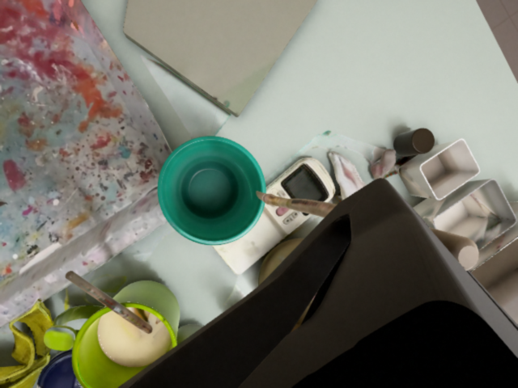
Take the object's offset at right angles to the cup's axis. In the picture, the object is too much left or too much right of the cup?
Too much right

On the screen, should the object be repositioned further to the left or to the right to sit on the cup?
It should be repositioned further to the left.

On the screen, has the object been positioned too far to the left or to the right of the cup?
It has been positioned too far to the right.

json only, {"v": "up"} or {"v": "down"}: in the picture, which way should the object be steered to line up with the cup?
{"v": "up"}
